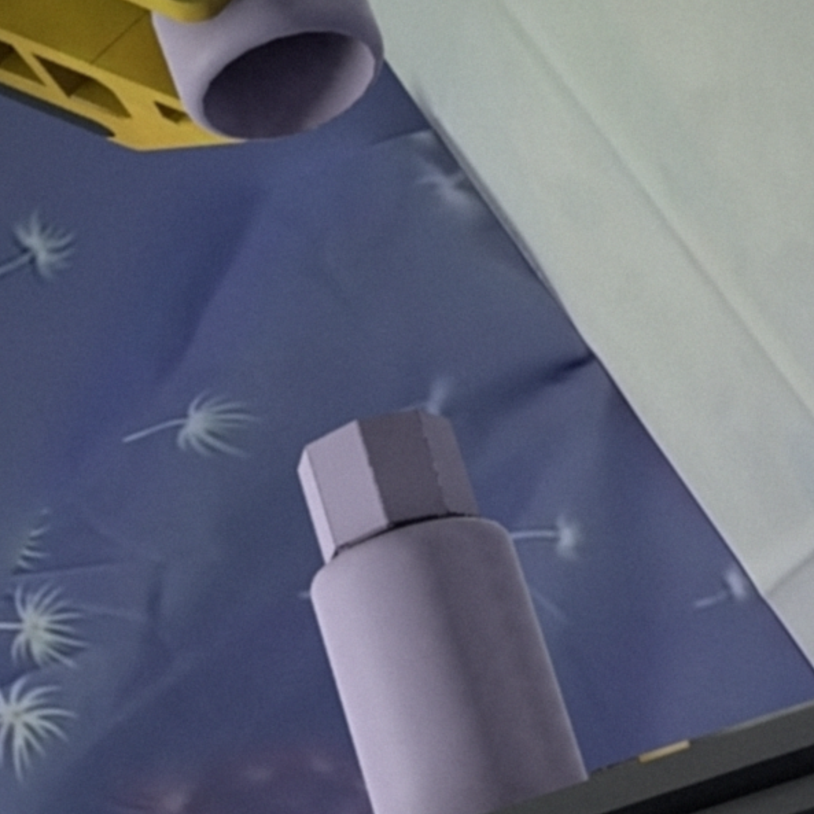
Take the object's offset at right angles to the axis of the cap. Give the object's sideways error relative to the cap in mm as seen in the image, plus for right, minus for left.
-4.9 mm

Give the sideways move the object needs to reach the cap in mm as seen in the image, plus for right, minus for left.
+4.9 mm

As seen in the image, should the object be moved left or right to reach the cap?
Right

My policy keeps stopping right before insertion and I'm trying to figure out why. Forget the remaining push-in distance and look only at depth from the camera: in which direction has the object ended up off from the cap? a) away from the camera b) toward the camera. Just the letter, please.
a

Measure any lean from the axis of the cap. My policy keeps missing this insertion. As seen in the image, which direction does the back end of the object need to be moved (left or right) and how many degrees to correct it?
Right, 3 degrees
